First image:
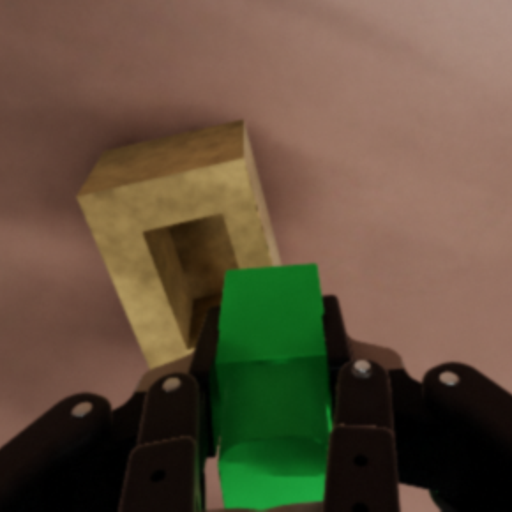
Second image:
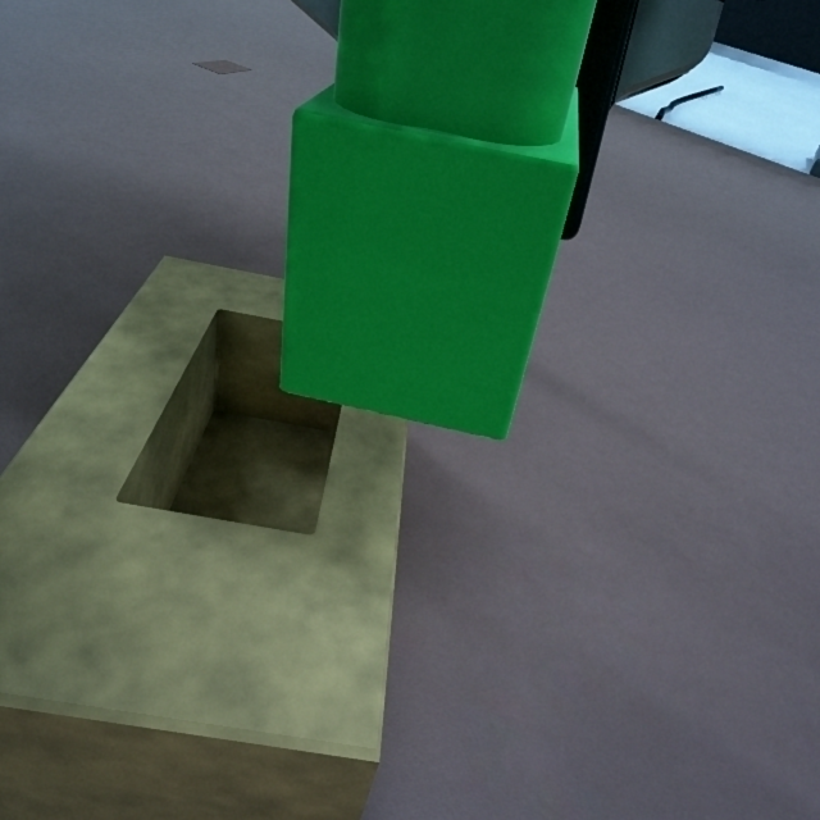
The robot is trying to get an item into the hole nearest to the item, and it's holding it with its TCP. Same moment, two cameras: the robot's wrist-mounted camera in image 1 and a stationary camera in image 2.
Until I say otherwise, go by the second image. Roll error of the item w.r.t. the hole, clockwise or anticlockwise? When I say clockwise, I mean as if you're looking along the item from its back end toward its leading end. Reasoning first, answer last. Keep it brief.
Across its leading end, its midline runs from (339, 295) to (520, 334)
Matched to the hole, that would run from (336, 300) to (520, 327)
So it's rolled about 8° clockwise
Answer: clockwise
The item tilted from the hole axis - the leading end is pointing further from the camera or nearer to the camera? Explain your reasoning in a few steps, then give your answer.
If it were straight, the item would be seen about 61° from end-on
It's seen about 63° from end-on
Its back end leans 63 - 61 = 2° further from the camera, so its leading end points nearer to the camera
Answer: nearer
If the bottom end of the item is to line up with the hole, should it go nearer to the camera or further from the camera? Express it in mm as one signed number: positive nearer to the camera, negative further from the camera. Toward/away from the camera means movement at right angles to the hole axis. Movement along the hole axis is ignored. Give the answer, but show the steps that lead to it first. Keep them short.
The second image: leading end at (429, 314), hole at (258, 402)
The first image: leading end at (277, 337), hole at (203, 285)
Let g be the gap along the axis, d the offset away from the second image's camera, and s the offset to the right in the second image
s ≈ 27.9 mm
In the second image it looks 17.3 mm out along the axis: 0.79 g + 0.6 d - 0.07 s = 17.3
In the first image it looks 16.5 mm out along the axis: 0.67 g - 0.69 d - 0.28 s = 16.5
Solving: g = 29.4 mm, d = -6.7 mm
Answer: -6.7
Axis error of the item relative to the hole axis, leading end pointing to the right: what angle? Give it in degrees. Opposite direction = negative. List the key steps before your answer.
Leading end at (429, 314)
30 mm back along its center line: (460, 132)
If it were straight, that would be at (471, 135)
The difference has a component of 10.9 px to the left
At about 6.85 px/mm, that's 10.9 / 6.85 = 1.6 mm
Its back end leans asin(1.6 / 30) = 3° that way, so its leading end points to the right
Answer: +3
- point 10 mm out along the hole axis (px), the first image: (201, 303)
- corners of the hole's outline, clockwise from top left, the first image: (142, 231), (222, 212), (258, 332), (187, 350)
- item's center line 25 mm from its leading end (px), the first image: (278, 403)
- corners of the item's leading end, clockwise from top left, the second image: (379, 231), (530, 262), (505, 443), (277, 392)
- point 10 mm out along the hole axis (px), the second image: (261, 360)
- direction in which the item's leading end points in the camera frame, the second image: [-0.14, 0.81, 0.57]
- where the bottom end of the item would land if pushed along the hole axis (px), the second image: (397, 446)
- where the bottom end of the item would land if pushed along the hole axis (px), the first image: (272, 279)
